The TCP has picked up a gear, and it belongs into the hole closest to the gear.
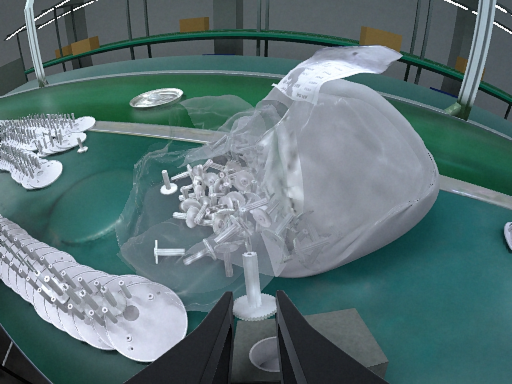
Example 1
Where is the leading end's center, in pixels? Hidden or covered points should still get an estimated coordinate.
(255, 310)

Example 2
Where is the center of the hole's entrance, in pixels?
(276, 352)

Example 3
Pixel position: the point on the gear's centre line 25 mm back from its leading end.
(250, 259)

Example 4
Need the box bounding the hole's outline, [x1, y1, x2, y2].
[251, 337, 302, 370]

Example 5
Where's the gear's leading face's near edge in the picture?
(255, 323)

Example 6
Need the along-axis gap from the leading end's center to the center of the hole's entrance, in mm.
28 mm

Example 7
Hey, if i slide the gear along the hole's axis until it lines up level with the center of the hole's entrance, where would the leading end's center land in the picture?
(260, 354)
